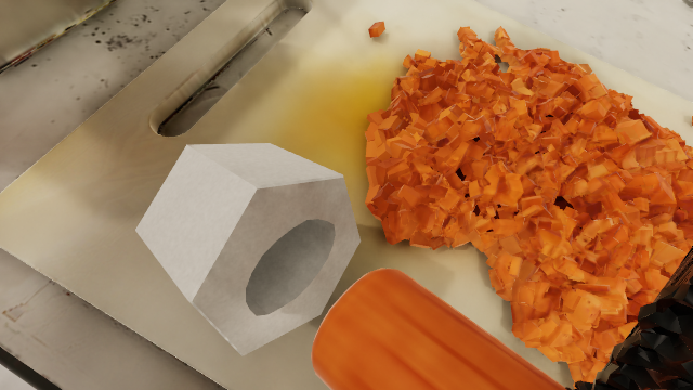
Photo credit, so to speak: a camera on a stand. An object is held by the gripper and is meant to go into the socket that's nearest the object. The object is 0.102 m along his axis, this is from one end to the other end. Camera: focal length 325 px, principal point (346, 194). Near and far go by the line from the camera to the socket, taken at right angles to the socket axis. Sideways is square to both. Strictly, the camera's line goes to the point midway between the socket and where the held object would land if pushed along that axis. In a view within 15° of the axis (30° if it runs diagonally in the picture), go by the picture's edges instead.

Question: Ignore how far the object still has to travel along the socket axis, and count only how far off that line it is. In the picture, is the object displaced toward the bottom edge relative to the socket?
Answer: Yes
